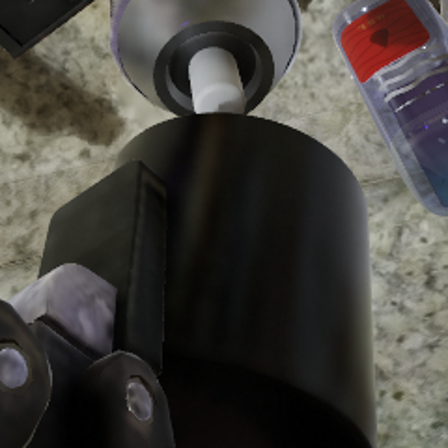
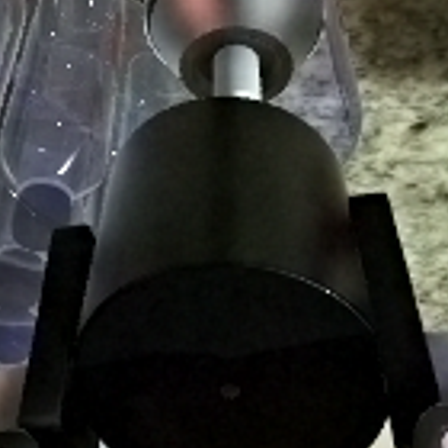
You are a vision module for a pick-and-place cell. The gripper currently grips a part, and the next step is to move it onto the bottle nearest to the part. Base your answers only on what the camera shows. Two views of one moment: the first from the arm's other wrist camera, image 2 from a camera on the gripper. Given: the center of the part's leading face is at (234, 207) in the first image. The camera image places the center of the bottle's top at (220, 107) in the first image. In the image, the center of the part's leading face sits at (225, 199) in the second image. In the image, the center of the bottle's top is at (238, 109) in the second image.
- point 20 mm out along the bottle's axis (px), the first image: (231, 164)
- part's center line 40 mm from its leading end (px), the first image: (207, 412)
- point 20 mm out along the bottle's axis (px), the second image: (241, 176)
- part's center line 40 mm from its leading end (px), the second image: (228, 356)
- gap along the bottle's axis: 27.8 mm
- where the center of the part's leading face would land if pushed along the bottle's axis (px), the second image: (223, 102)
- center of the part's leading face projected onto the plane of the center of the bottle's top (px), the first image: (218, 123)
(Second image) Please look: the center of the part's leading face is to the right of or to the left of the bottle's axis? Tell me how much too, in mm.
left, 3.6 mm
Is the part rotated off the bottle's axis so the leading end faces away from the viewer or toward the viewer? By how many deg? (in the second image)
away, 16°
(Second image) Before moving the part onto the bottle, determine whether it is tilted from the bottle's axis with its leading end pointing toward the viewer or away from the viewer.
away
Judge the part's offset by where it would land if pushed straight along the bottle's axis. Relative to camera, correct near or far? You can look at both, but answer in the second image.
Far
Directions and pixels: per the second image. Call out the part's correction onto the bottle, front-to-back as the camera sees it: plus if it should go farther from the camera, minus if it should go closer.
+2.6 mm
